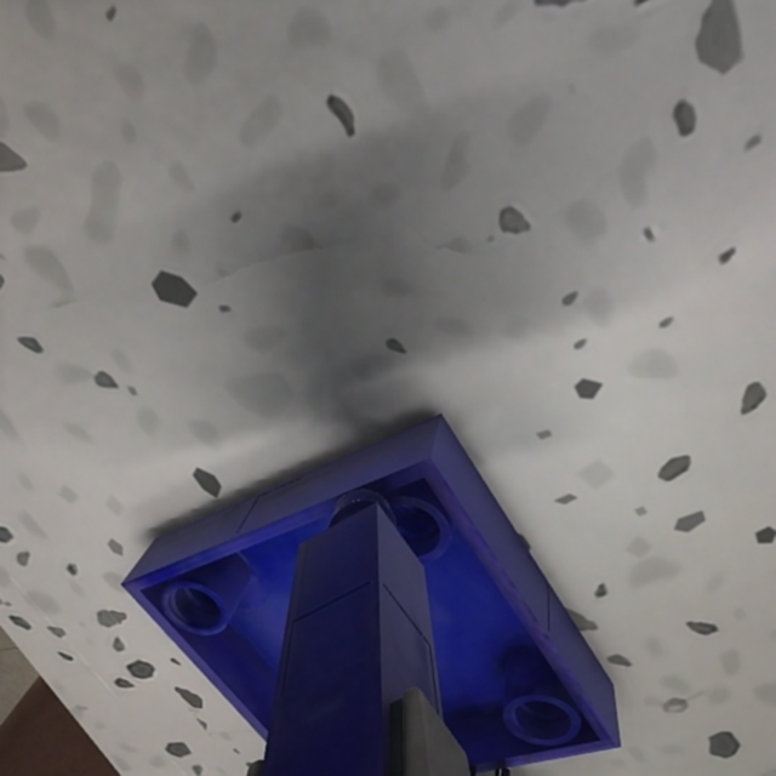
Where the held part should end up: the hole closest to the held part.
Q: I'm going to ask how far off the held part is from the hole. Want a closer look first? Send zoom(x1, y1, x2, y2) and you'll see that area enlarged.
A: zoom(140, 370, 520, 750)
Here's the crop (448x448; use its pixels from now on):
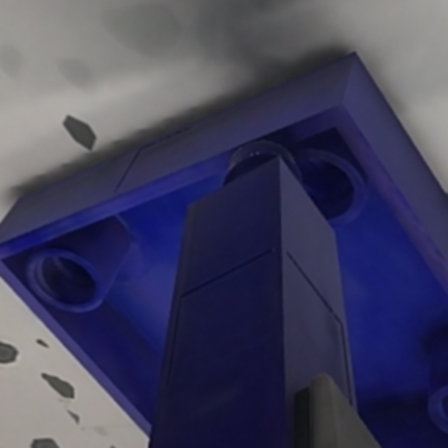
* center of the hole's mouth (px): x=315, y=189
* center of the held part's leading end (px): x=262, y=168
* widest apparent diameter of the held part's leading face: 67 px
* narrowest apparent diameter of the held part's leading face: 56 px
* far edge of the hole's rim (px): x=306, y=217
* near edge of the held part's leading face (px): x=269, y=139
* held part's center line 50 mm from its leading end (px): x=260, y=279
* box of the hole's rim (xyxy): [277, 158, 354, 219]
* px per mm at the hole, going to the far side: 2.4
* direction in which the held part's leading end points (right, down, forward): [-0.03, -0.38, 0.93]
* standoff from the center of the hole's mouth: 7.8 mm
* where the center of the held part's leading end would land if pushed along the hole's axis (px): x=267, y=152
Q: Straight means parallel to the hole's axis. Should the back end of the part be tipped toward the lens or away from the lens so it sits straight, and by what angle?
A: Away from the lens, 9°
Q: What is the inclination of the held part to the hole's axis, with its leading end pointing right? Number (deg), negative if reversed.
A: -11
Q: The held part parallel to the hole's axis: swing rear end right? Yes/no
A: no
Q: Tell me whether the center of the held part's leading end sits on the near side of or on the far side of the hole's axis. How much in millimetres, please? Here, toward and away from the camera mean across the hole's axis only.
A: near side, 8.6 mm
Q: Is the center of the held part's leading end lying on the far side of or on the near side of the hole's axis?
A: near side
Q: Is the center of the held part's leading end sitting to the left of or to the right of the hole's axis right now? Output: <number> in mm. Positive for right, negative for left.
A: -18.0
